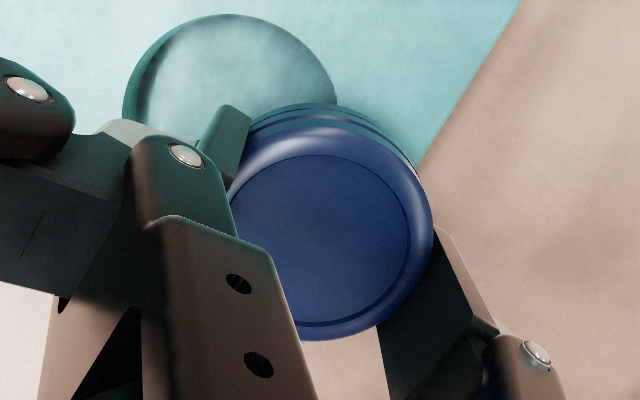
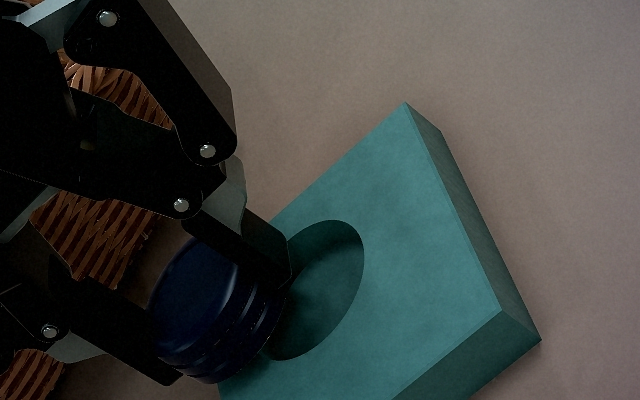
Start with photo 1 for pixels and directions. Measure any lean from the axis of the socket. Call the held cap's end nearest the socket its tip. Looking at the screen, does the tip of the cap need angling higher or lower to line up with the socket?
Lower
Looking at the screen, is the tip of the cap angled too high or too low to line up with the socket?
Too high
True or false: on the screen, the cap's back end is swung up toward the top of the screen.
False
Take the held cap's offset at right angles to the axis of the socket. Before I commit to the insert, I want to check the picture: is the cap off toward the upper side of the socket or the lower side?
It's off toward the lower side in the picture.
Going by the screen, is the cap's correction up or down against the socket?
The correction is up on the screen.
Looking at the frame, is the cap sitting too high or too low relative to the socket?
Too low
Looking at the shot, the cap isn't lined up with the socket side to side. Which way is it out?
Right
